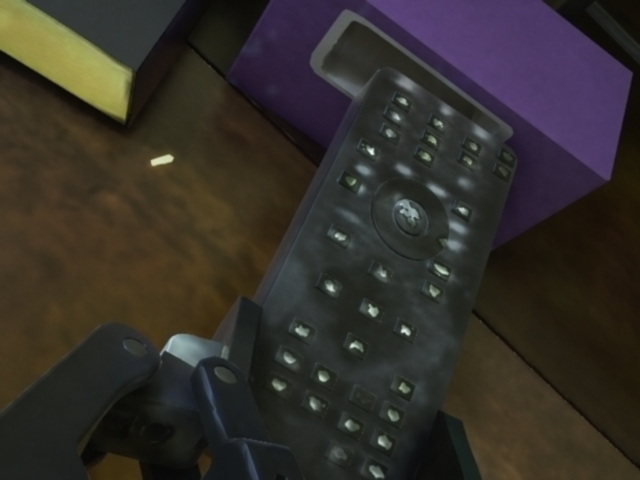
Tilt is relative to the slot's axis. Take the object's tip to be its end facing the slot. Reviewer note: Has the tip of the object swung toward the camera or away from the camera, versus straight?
The tip has swung 3° toward the camera.
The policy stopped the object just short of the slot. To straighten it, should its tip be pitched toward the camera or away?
Its tip should be pitched away from the camera.
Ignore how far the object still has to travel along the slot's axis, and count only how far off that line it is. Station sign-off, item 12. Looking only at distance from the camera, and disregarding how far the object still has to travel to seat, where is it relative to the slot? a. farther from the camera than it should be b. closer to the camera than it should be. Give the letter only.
a
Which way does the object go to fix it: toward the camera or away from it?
Toward the camera, 2.5 mm.
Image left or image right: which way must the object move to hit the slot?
Image left
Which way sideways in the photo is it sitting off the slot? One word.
right
